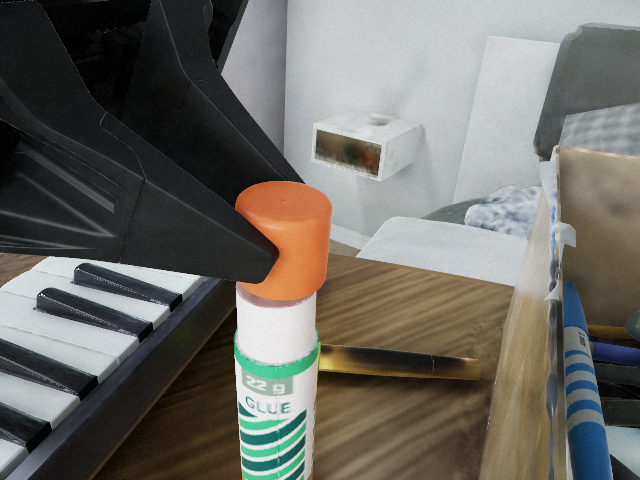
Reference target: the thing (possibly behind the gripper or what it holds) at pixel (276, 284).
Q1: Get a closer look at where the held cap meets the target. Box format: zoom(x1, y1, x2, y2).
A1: zoom(190, 180, 370, 360)
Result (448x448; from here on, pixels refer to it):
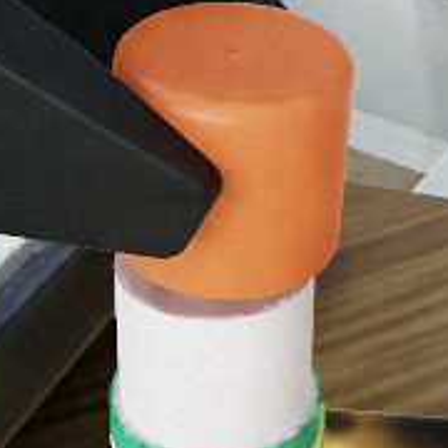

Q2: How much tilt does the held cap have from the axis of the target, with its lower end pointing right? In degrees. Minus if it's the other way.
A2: -2

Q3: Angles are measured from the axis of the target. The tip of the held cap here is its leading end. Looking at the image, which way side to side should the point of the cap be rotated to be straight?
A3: Right

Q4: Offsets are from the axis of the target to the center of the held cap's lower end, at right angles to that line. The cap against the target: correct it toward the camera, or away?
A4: toward the camera

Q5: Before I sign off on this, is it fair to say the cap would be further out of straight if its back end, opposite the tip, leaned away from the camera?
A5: No
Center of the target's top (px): [215, 258]
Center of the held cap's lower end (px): [226, 229]
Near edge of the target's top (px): [215, 321]
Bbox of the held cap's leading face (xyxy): [113, 169, 338, 300]
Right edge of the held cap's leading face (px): [338, 232]
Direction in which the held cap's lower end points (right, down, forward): [-0.08, 0.85, 0.52]
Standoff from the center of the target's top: 3 mm
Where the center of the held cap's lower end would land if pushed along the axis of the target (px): [226, 248]
